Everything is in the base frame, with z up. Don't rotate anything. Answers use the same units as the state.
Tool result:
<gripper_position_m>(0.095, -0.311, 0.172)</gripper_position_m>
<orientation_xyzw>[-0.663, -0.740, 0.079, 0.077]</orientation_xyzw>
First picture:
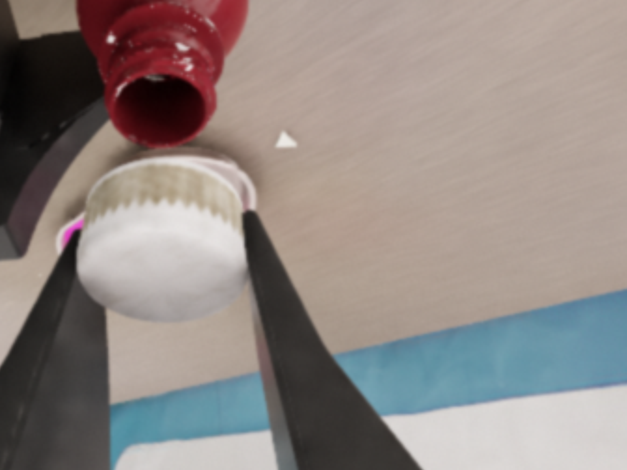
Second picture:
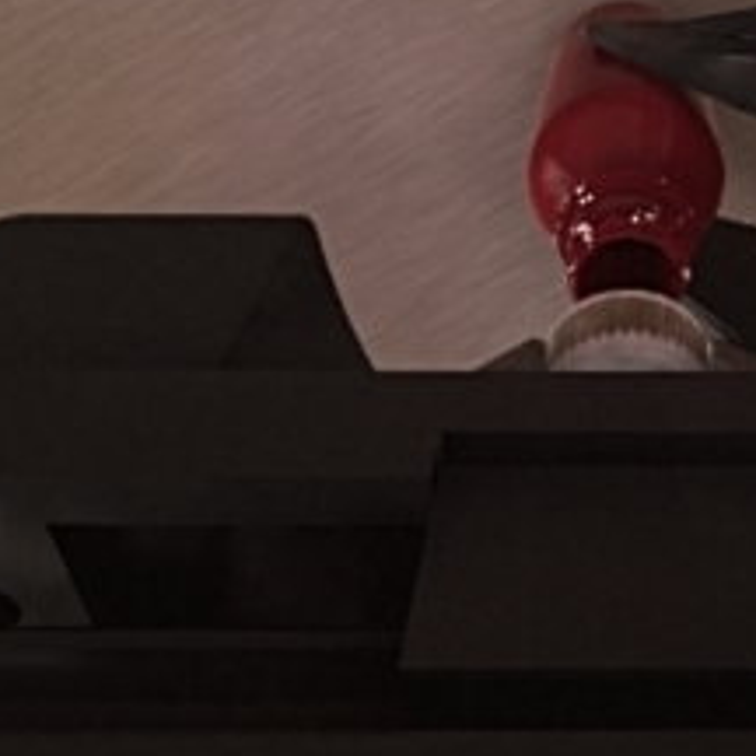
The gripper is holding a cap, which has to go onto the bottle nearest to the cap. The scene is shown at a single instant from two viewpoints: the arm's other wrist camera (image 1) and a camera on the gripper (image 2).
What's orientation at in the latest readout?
[-0.663, -0.740, 0.079, 0.077]

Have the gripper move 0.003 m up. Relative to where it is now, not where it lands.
(0.000, 0.000, 0.003)

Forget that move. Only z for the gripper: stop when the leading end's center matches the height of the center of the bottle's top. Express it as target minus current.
(0.000, 0.000, -0.028)
